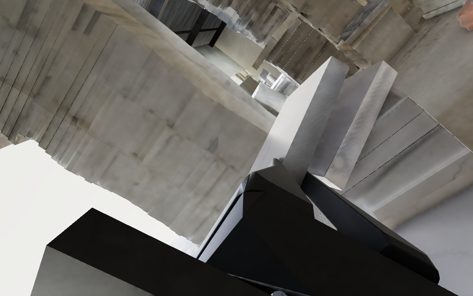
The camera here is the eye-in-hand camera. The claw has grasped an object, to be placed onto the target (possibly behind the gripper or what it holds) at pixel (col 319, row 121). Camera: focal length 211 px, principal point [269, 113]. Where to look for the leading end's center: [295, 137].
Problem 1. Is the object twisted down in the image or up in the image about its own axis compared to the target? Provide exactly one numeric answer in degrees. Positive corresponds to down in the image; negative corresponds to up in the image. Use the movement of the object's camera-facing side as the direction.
-3
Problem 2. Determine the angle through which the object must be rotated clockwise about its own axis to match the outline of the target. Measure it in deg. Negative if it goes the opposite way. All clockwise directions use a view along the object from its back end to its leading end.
+3
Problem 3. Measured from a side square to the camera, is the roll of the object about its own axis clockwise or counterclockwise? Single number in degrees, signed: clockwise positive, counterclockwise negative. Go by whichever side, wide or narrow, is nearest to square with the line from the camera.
-18
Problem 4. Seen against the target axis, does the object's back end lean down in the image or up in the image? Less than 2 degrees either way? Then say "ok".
Down
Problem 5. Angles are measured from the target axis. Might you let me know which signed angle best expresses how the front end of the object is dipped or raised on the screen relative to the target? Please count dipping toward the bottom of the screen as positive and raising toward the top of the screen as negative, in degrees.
-7°
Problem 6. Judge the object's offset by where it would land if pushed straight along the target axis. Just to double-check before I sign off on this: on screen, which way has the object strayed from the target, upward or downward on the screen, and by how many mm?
Downward, 23.6 mm
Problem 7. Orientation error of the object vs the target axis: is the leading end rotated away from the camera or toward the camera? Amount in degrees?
Toward, 2 degrees
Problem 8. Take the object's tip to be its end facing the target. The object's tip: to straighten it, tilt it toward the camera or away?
Away, by 2°.
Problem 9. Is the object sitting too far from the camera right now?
No
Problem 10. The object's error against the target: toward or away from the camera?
Toward
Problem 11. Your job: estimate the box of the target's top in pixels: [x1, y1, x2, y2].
[272, 58, 385, 177]
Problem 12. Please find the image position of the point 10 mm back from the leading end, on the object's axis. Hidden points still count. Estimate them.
[285, 131]
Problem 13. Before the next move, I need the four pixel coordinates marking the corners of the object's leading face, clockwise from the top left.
[297, 105], [350, 64], [292, 205], [256, 189]
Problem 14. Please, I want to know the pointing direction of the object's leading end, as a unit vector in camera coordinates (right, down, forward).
[0.86, 0.50, 0.10]
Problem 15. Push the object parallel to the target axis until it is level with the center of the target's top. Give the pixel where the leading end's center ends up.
[306, 145]
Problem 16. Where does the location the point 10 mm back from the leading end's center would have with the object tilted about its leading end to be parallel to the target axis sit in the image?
[286, 130]
